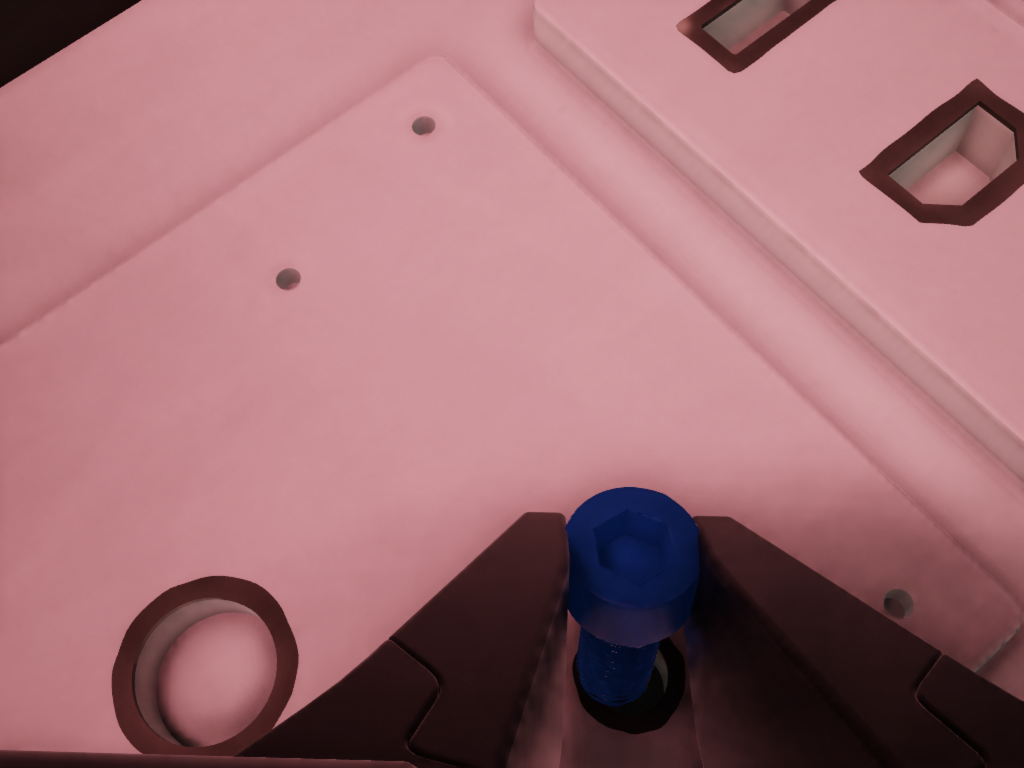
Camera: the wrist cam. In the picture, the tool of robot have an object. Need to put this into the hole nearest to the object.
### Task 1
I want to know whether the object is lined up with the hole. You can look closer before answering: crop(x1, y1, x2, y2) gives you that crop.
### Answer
crop(540, 510, 780, 750)
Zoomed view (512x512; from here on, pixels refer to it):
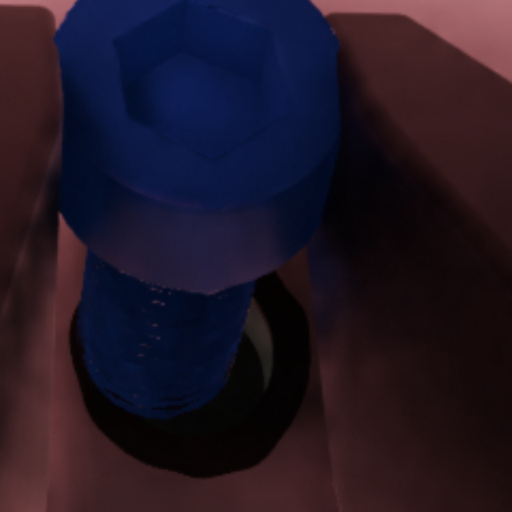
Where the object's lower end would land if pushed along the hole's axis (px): x=154, y=349
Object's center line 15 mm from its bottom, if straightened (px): x=159, y=284
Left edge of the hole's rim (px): x=105, y=351
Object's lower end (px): x=155, y=342
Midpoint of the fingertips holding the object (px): x=147, y=116
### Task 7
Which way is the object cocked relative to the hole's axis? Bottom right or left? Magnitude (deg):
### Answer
3.7 degrees left
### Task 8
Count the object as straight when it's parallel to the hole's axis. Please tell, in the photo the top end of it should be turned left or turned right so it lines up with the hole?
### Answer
left
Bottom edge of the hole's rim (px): x=193, y=436
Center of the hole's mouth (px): x=189, y=350
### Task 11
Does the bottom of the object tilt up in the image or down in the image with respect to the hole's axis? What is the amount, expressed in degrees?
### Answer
13.0 degrees down
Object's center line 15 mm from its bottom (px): x=177, y=213
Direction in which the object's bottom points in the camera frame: [0.00, 0.61, 0.79]
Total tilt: 13.6 degrees
